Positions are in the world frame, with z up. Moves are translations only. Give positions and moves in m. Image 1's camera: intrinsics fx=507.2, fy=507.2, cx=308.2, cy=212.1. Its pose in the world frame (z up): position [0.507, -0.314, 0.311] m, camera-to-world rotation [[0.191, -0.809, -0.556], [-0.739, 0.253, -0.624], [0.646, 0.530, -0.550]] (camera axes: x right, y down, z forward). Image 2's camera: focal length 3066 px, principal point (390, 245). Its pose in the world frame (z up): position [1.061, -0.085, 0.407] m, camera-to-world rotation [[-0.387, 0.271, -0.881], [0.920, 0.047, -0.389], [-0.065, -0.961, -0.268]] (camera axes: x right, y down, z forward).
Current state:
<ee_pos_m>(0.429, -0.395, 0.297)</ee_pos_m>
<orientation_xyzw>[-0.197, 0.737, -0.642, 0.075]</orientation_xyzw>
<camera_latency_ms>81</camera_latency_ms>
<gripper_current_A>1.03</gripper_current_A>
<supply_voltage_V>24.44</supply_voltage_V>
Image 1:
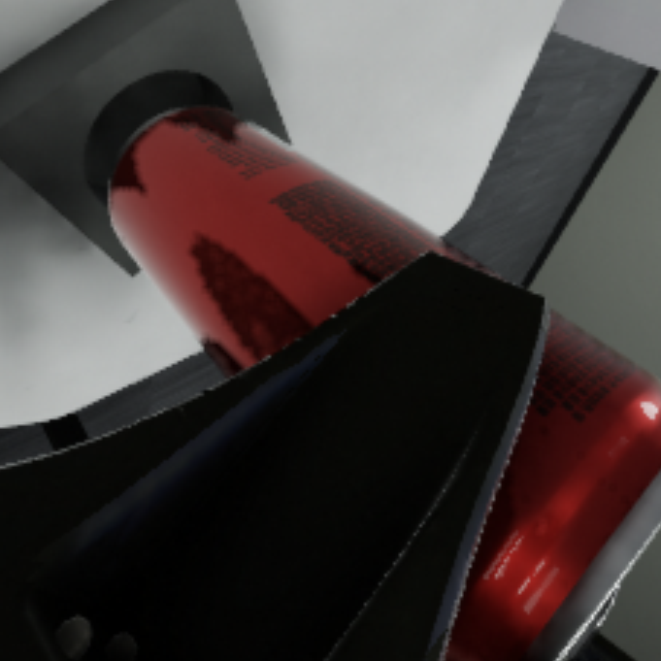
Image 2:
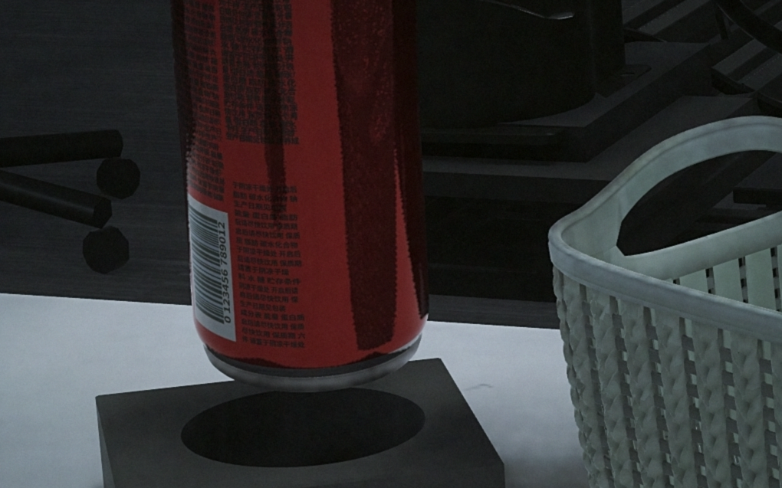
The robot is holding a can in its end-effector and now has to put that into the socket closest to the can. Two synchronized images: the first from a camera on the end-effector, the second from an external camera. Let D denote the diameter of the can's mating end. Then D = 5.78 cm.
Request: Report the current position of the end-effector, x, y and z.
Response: (0.429, -0.395, 0.297)
